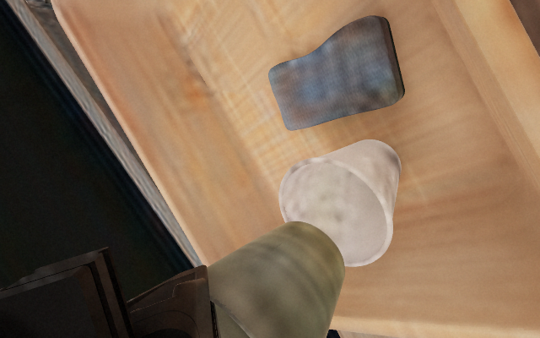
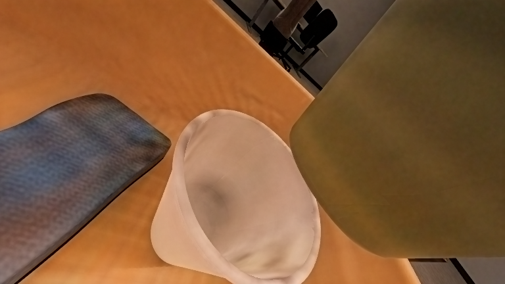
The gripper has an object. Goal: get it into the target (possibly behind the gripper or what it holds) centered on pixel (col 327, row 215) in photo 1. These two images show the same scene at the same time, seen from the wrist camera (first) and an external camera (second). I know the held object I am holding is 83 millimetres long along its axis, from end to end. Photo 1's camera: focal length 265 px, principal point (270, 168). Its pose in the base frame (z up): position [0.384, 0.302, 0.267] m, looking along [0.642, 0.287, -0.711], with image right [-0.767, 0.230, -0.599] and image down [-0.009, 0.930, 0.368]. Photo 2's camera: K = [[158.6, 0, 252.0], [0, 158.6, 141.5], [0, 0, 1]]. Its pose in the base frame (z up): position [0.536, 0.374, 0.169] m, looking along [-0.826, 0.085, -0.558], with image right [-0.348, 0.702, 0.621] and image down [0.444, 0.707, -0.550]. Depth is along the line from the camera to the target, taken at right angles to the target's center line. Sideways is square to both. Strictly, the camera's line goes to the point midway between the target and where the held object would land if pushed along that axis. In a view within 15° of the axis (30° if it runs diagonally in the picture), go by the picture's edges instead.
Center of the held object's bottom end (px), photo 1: (308, 255)
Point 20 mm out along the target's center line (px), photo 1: (314, 230)
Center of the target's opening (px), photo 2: (264, 174)
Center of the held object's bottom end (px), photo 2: (334, 178)
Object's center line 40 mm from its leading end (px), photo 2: (464, 107)
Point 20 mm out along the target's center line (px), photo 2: (295, 155)
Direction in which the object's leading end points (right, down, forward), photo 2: [-0.60, 0.60, 0.53]
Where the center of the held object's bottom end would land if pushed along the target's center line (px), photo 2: (284, 201)
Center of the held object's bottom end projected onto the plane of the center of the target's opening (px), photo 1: (326, 233)
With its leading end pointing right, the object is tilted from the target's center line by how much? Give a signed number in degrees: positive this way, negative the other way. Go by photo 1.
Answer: 0.0
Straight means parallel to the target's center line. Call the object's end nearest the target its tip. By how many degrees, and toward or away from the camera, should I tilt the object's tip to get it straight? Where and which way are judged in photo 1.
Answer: 3.4 degrees, toward the camera.
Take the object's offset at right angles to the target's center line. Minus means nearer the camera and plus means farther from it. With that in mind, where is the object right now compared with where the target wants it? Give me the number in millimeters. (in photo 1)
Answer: +14.3 mm
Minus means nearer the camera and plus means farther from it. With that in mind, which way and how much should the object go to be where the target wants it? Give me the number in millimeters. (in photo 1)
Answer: -14.3 mm
